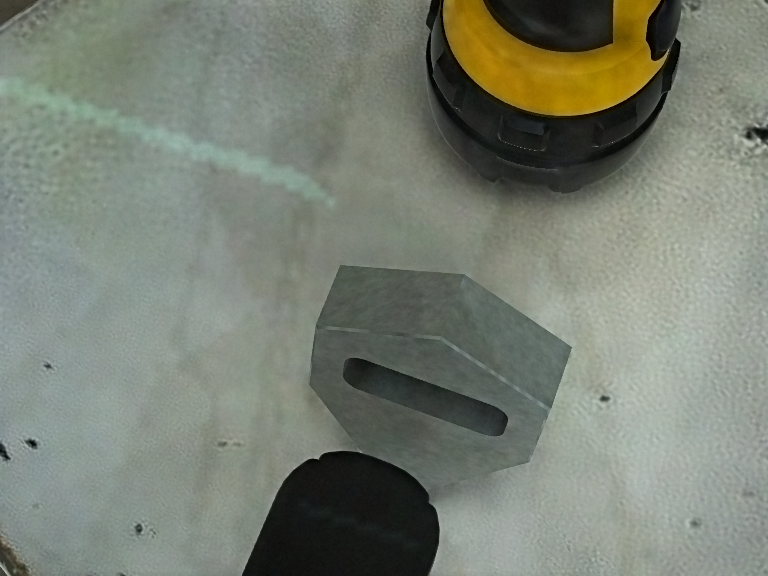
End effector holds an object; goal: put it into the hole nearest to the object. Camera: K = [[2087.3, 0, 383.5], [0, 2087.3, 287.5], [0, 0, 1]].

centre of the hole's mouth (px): (424, 397)
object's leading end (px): (380, 464)
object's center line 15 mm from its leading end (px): (357, 522)

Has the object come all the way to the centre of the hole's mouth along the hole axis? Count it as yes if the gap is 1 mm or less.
no
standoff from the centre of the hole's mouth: 18 mm
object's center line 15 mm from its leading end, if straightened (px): (359, 522)
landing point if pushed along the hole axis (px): (406, 397)

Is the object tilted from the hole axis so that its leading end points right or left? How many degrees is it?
1° right

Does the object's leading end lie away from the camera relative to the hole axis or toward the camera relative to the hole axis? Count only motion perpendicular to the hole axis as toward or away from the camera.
away

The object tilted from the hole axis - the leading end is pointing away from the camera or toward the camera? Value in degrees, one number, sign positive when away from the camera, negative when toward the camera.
-2

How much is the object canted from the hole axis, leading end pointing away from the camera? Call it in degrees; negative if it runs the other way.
-2

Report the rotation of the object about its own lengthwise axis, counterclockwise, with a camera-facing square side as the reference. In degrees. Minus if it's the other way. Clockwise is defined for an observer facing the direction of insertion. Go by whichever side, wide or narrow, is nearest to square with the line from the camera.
4
